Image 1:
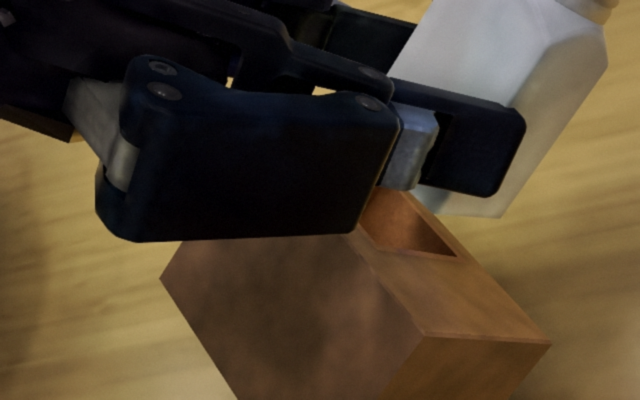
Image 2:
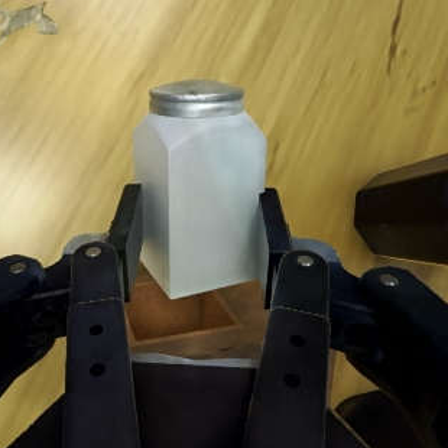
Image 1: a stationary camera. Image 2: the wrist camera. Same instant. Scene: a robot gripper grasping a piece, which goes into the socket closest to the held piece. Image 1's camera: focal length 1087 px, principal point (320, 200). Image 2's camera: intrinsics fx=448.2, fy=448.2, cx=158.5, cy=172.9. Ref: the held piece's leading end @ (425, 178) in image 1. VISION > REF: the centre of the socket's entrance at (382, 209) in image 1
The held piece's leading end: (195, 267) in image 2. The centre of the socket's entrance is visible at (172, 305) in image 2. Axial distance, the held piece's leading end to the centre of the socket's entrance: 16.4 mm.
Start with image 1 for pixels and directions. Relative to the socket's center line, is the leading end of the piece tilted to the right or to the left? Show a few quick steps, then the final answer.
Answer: Leading end at (425, 178)
50 mm back along its center line: (531, 18)
If it were straight, that would be at (536, 22)
The difference has a component of 6.2 px to the left
At about 4.0 px/mm, that's 6.2 / 4.0 = 1.6 mm
Its rear end leans asin(1.6 / 50) = 2° that way, so its leading end points to the right
Final answer: Right
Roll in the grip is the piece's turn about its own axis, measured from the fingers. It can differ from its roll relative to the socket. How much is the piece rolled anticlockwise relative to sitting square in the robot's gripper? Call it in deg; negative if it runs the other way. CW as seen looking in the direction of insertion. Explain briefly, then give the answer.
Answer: Across its leading end, its midline runs from (384, 141) to (468, 218)
Square in the fingers, that would run from (404, 147) to (447, 212)
So it's rolled about 27° anticlockwise
Final answer: 27
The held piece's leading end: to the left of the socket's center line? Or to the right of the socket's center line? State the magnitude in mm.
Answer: Right, 4.7 mm
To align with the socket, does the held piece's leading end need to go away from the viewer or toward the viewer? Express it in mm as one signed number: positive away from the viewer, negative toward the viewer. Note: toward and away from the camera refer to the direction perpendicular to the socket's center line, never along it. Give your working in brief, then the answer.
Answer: Image 1: leading end at (425, 178), socket at (382, 209)
Image 2: leading end at (195, 267), socket at (172, 305)
Let g be the gap along the axis, d the offset away from image 1's camera, and s the offset to the right in image 1
s ≈ 4.7 mm
In image 1 it looks 13.2 mm out along the axis: 0.95 g + 0.33 d = 13.2
In image 2 it looks 8.4 mm across the axis (right is positive): -0.8 d + 0.6 s = 8.4
Solving: g = 16.3 mm, d = -7.0 mm
Final answer: 7.0
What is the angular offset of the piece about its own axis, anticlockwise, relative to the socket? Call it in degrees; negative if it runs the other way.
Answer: 6
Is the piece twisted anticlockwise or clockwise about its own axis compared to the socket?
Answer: Anticlockwise
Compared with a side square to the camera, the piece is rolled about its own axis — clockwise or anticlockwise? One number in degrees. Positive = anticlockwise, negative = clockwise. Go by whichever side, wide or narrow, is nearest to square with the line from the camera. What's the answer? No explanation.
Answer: -29
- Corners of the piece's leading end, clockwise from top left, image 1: (347, 135), (418, 146), (500, 220), (433, 215)
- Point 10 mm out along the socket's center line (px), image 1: (402, 180)
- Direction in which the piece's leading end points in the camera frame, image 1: [-0.50, 0.79, 0.35]
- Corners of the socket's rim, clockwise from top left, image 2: (116, 288), (200, 277), (236, 324), (135, 341)
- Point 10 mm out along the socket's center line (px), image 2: (172, 281)
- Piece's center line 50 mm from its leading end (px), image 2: (196, 134)
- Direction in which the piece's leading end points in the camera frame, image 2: [0.02, 0.96, 0.29]
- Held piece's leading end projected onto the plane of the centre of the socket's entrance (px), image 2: (194, 306)
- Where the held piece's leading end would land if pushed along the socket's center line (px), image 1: (391, 225)
